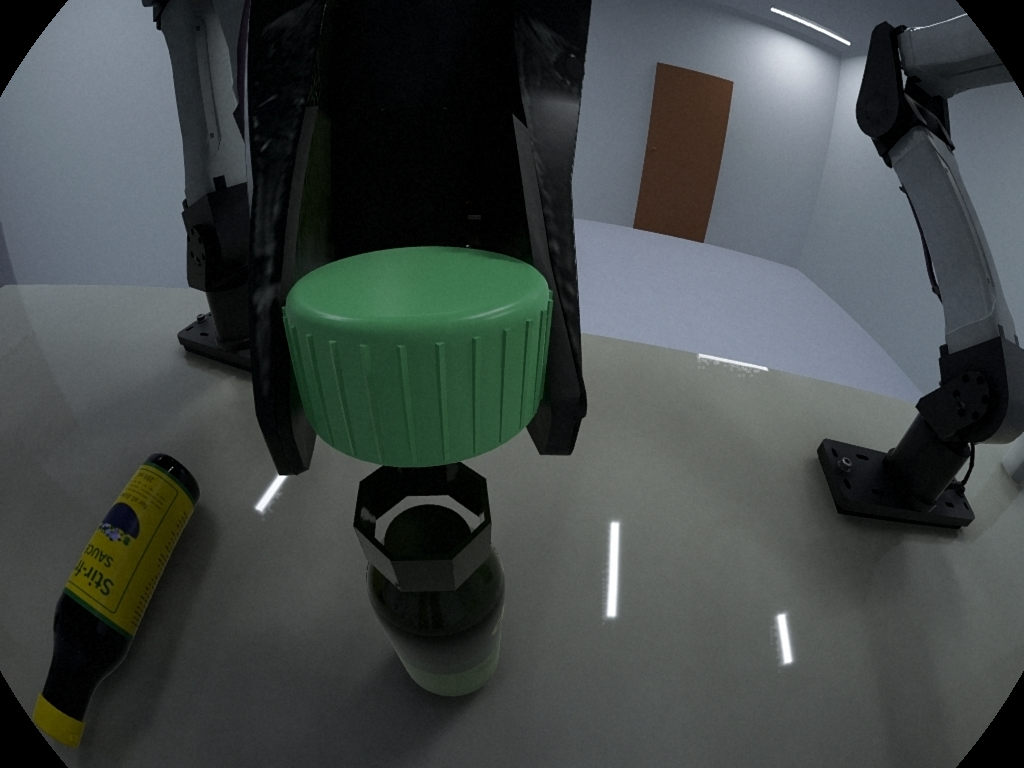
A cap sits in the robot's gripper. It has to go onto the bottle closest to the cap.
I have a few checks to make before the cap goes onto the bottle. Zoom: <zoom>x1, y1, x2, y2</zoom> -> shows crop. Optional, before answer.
<zoom>120, 190, 690, 760</zoom>
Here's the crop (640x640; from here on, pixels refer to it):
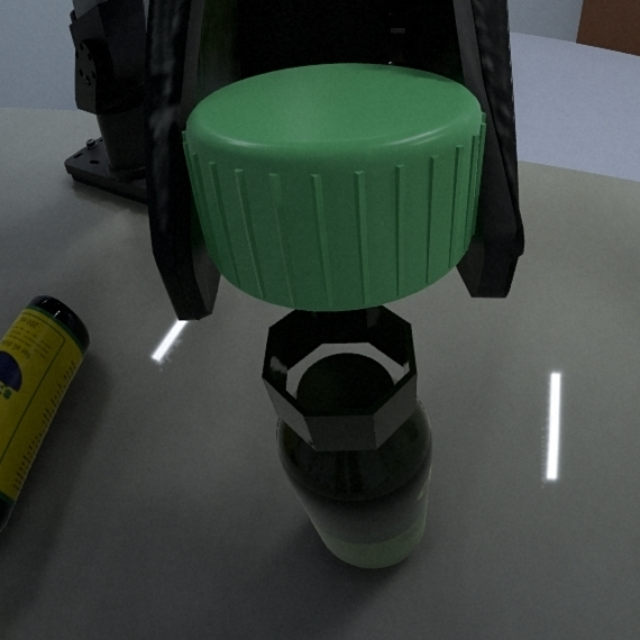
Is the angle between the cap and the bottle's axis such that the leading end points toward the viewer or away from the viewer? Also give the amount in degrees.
4 degrees toward
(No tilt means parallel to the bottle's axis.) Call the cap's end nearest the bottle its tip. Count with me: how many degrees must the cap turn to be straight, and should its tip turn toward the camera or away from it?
4 degrees, away from the camera.
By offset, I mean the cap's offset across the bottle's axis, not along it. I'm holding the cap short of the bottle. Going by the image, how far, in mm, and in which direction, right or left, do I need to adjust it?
3 mm, left
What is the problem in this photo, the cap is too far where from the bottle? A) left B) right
B
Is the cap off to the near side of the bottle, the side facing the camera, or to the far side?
near
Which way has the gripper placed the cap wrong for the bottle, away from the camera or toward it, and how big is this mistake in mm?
Toward the camera, 4 mm.
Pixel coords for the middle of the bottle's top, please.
(338, 350)
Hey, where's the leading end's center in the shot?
(339, 220)
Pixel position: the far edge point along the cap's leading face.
(332, 163)
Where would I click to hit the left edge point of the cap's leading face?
(209, 232)
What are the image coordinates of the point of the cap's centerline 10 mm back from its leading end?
(335, 153)
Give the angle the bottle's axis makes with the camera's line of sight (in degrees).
37
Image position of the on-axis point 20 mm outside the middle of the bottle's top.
(327, 275)
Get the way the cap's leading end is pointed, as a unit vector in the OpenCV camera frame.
[-0.05, 0.85, 0.53]
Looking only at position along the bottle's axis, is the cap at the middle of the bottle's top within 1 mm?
no
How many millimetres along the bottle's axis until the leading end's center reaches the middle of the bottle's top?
33 mm
